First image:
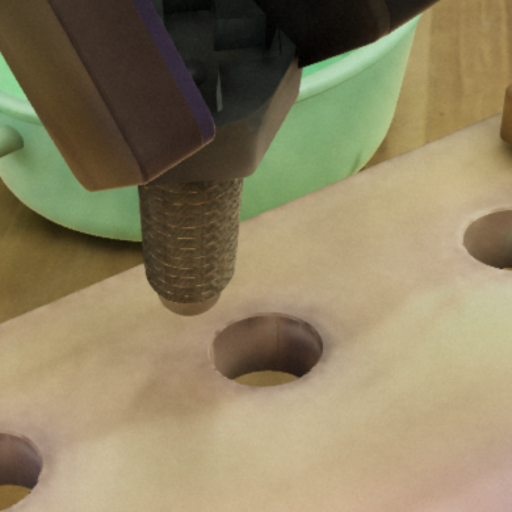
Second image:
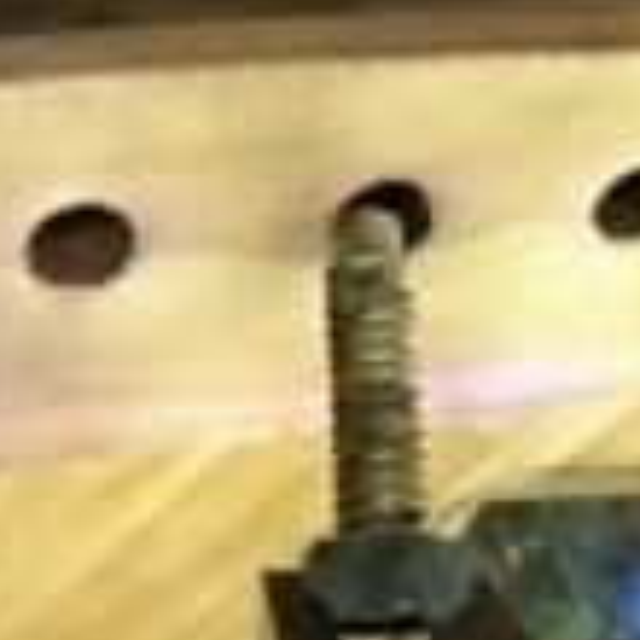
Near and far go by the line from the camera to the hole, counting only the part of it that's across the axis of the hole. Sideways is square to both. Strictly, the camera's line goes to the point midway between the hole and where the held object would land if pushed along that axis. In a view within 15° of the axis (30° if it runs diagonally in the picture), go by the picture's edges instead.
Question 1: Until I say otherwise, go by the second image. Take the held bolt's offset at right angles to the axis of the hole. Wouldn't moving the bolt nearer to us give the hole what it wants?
No

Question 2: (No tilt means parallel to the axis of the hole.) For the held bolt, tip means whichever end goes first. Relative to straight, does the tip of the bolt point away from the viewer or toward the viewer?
toward

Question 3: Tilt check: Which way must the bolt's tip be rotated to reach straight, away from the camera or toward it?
The tip must be rotated 17° away from the camera.

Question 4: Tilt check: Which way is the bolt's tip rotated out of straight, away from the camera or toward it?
The tip is rotated 17° toward the camera.

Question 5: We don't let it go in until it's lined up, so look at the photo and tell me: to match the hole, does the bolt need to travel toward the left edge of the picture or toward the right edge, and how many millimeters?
Toward the right edge, 1.7 mm

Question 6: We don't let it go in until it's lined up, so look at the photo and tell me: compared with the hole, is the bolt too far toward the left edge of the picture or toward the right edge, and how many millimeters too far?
Toward the left edge, 1.7 mm

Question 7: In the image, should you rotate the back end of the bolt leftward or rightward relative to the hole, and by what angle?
Rightward, 20°

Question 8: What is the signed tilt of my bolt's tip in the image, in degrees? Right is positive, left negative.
20°
